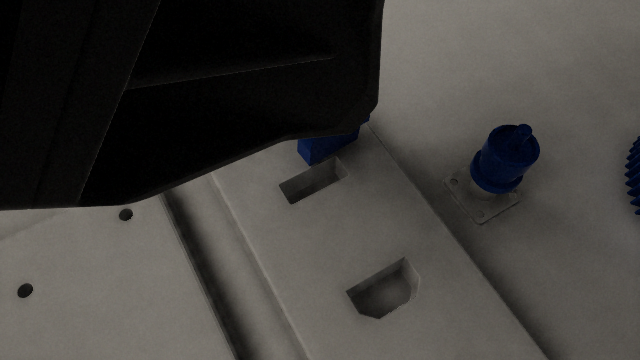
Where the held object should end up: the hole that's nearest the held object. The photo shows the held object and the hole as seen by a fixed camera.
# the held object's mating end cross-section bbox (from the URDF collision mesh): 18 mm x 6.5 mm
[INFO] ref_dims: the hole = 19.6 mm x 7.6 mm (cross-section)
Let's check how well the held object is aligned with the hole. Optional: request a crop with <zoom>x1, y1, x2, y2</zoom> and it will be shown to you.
<zoom>190, 0, 390, 200</zoom>
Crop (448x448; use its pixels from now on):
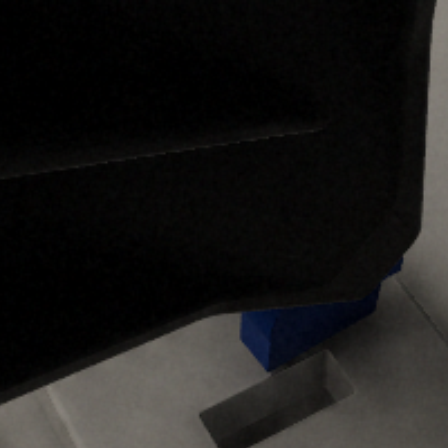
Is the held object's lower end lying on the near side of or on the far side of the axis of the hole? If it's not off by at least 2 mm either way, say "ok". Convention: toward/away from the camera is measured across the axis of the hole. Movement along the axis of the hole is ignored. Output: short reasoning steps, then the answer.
Leading end at (308, 324), hole at (278, 402)
Gap along the axis ≈ 0.8 mm
Pushed straight in, it lands at (308, 328)
Its miss has a component of 73.9 px to the far side
Scale that way ≈ 6.52 px/mm
Offset = 73.9 / 6.52 = 11.3 mm
Answer: far side
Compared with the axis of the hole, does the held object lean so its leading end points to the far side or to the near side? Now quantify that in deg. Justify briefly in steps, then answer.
If it were straight, the held object would be seen about 33° from end-on
It's seen about 36° from end-on
Its top leans 36 - 33 = 3° to the far side, so its leading end points to the near side
Answer: near side, 3°
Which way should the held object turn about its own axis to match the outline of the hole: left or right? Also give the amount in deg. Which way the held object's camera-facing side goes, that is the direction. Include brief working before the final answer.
Across its leading end, its midline runs from (253, 355) to (360, 295)
Matched to the hole, that would run from (249, 350) to (364, 300)
So it's rolled about 6° right
Answer: left, 6°
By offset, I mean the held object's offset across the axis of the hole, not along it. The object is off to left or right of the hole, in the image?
Right
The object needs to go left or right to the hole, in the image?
Left
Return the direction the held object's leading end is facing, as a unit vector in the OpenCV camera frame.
[-0.07, 0.51, 0.86]
